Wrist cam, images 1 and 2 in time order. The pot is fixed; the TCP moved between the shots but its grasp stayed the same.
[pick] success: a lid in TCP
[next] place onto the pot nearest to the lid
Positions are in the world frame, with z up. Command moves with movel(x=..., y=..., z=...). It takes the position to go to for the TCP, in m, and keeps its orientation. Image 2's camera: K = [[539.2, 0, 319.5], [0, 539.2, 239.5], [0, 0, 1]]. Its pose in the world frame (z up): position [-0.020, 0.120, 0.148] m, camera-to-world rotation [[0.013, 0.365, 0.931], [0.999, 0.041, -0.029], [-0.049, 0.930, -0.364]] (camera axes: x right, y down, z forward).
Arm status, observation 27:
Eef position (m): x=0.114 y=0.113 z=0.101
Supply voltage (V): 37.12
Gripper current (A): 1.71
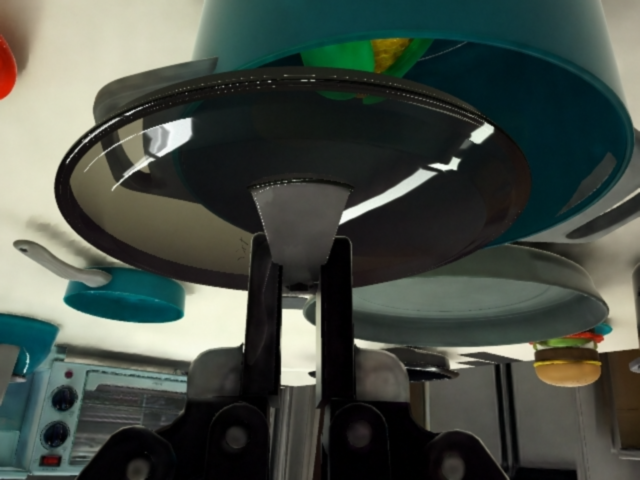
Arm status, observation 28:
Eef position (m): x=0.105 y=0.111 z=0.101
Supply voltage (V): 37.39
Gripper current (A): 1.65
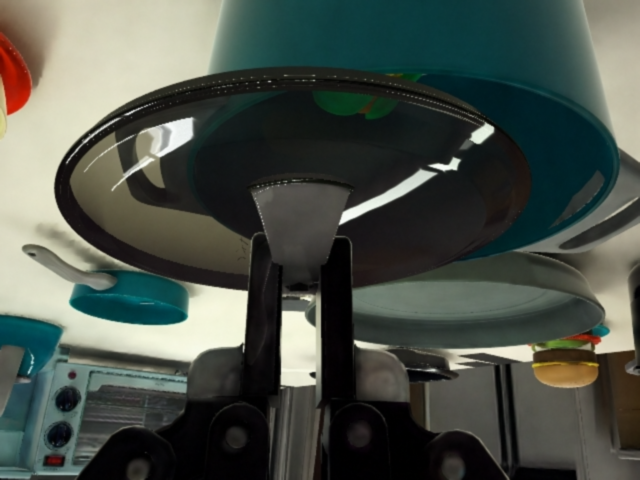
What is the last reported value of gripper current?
1.65 A

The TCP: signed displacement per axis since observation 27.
x=-0.009 y=-0.002 z=0.000
